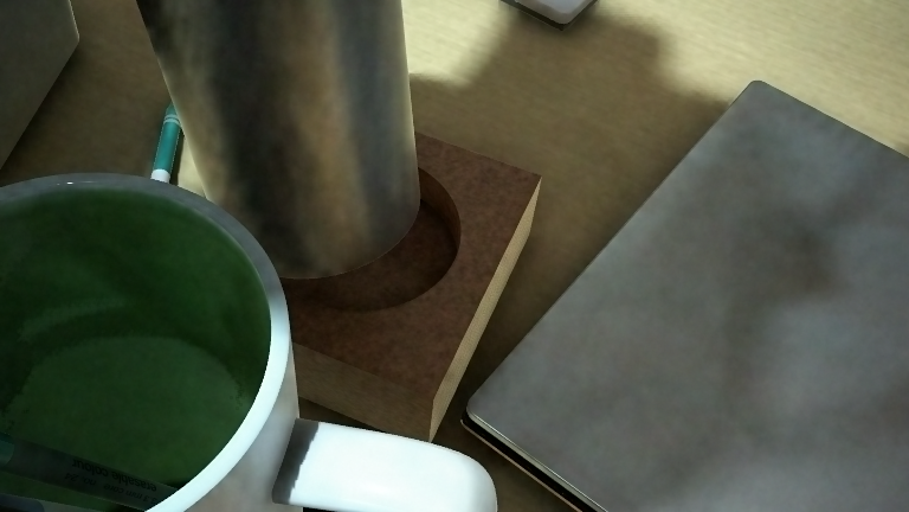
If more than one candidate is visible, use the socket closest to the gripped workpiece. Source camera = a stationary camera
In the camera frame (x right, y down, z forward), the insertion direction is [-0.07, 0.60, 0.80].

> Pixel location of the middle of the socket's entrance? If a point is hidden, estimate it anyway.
[360, 226]
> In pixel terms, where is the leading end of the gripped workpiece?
[320, 209]
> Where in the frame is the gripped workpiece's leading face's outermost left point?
[220, 221]
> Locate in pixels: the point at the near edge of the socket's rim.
[364, 311]
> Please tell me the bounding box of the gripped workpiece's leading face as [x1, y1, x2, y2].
[219, 146, 419, 281]
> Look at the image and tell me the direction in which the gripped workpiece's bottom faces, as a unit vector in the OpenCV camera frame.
[0.07, 0.71, 0.70]
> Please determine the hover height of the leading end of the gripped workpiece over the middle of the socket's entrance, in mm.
13 mm
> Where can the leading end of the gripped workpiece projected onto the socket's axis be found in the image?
[359, 204]
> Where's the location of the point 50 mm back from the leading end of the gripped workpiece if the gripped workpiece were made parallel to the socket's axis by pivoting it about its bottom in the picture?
[314, 108]
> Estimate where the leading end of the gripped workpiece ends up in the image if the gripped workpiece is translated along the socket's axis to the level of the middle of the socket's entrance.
[321, 231]
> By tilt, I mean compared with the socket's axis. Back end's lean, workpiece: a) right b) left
b
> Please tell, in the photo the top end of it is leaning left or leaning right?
left
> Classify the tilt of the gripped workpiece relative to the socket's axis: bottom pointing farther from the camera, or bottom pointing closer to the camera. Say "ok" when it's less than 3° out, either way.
closer
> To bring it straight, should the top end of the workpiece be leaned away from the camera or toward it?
Lean it 9.2 degrees toward the camera.
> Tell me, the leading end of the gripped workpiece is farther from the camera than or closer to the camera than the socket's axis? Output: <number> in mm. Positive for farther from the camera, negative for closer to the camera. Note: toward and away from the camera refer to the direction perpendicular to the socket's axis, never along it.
-2
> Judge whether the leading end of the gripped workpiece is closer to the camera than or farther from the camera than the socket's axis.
closer
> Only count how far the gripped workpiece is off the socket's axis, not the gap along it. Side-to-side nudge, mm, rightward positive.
14 mm
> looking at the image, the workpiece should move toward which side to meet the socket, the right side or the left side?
the right side
